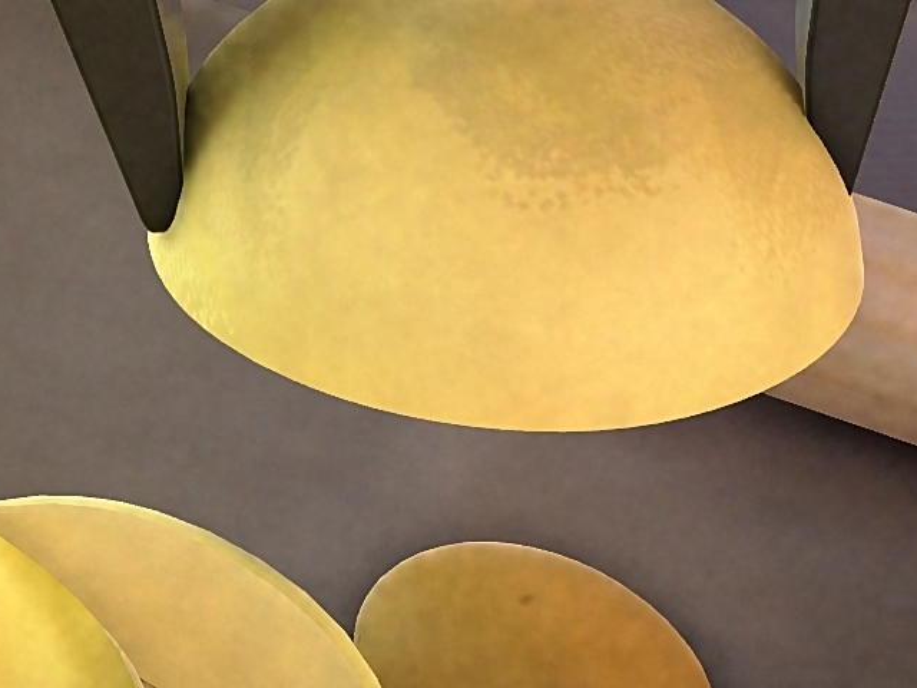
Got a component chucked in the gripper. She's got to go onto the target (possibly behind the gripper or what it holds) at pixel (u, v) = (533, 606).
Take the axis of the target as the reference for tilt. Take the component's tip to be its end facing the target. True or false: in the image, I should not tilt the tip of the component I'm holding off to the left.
False
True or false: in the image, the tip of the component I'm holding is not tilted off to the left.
True
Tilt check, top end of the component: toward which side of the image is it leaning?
Left
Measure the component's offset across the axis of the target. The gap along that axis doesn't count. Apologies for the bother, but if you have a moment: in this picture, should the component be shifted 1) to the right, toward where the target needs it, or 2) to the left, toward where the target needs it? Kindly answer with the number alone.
1
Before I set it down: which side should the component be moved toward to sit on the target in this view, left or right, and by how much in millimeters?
Right, 3.7 millimeters
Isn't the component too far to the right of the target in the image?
No
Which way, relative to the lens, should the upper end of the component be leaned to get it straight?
Toward the lens
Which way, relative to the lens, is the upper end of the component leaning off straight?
Away from the lens
